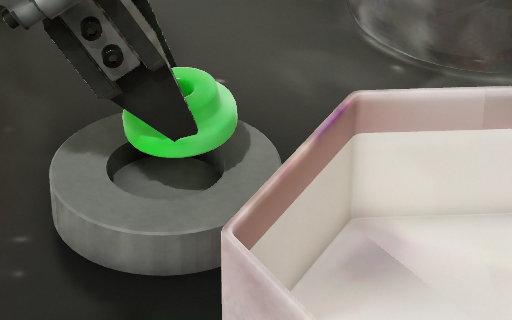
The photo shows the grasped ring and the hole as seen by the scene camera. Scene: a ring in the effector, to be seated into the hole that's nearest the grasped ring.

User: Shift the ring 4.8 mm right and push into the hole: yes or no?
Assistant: No. That move goes the wrong way. Swing the ring's top 4° right and 3° farther from the camera, pivoting on its bottom. Move the ring 4.8 mm left. Then push it straight in.
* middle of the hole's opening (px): (165, 165)
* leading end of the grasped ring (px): (181, 125)
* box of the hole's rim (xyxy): [106, 133, 225, 199]
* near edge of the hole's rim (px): (166, 199)
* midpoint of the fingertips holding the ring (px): (185, 107)
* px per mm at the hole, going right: 3.4
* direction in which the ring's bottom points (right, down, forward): [0.06, 0.80, 0.59]
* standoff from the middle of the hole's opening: 14.0 mm
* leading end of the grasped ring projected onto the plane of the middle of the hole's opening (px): (182, 165)
